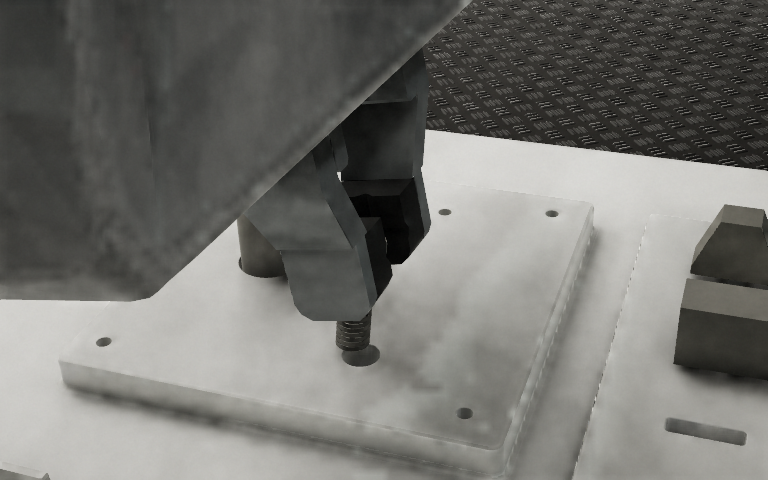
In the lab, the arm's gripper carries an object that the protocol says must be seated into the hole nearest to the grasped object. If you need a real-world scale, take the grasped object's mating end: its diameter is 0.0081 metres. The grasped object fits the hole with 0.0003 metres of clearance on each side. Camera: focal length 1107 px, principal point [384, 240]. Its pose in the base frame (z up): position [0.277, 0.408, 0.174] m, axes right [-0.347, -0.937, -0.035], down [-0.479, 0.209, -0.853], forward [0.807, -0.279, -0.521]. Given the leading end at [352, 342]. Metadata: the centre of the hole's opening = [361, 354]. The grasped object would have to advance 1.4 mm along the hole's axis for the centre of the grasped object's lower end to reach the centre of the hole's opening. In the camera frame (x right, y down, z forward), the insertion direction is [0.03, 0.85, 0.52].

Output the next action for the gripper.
Tilt the object's top 5.8 degrees to the left, pivoting on its leading end. Shift the object 0.18 cm to the right and 0.30 cm toward the viewer. Then guide it straight in.
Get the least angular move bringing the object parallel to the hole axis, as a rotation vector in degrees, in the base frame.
[-6, 1, 0]
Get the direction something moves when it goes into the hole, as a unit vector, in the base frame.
[0.00, 0.00, -1.00]
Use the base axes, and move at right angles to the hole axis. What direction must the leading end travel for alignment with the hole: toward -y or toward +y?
-y
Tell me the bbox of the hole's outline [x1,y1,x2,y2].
[342, 343, 379, 366]
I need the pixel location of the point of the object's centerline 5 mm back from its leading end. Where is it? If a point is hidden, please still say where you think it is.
[353, 325]
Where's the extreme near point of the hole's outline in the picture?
[361, 366]
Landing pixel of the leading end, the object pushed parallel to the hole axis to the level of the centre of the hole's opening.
[352, 347]
